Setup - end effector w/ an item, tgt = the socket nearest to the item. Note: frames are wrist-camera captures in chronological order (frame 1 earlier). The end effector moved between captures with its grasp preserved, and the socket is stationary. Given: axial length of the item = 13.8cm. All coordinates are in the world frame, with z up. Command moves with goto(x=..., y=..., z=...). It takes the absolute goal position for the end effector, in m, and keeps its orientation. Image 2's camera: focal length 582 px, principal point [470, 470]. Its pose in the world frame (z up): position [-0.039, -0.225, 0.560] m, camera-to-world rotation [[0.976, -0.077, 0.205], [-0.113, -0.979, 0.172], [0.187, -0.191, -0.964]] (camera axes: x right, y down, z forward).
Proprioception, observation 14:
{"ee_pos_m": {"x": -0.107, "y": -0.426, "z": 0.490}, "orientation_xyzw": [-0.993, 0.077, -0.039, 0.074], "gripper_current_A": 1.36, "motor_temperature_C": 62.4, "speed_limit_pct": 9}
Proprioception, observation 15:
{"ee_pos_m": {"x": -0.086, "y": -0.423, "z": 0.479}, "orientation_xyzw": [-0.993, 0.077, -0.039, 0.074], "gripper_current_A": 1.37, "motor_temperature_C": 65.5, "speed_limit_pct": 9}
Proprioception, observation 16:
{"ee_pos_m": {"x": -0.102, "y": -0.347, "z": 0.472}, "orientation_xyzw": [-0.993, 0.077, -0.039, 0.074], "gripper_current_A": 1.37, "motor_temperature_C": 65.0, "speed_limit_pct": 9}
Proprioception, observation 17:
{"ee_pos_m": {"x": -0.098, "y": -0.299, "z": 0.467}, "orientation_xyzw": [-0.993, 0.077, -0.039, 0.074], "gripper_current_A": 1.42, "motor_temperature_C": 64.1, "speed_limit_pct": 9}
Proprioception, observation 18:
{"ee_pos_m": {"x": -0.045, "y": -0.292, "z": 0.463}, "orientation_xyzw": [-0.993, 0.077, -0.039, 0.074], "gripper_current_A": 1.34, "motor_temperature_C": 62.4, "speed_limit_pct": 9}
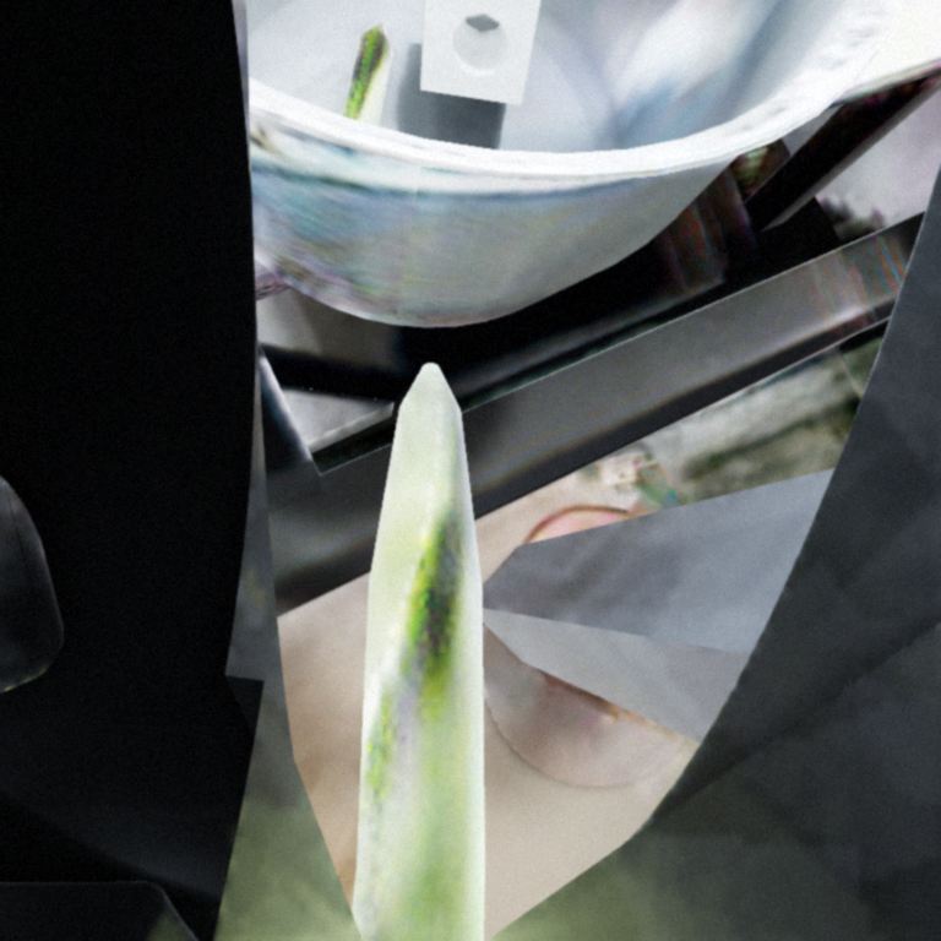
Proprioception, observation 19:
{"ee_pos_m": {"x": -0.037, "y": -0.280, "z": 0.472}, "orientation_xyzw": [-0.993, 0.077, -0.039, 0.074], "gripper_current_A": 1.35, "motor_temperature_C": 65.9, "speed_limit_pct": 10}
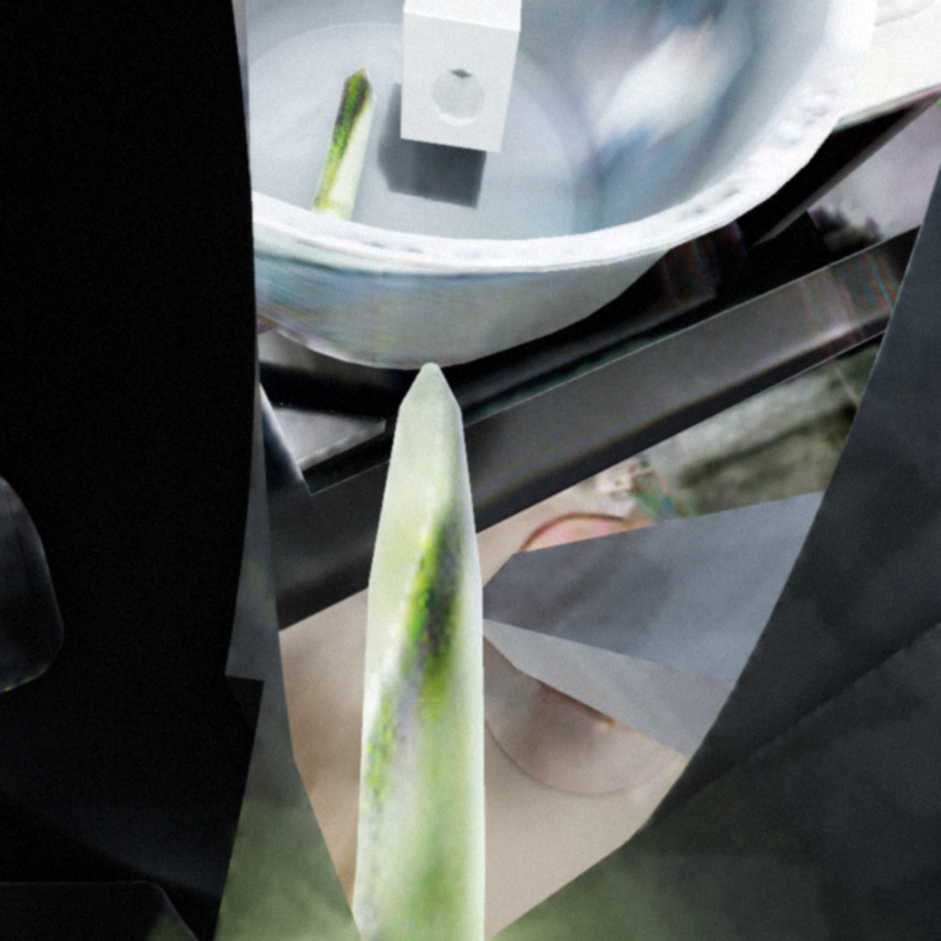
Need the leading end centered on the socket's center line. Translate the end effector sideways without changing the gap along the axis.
goto(x=-0.039, y=-0.278, z=0.475)

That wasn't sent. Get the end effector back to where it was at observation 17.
goto(x=-0.098, y=-0.299, z=0.467)
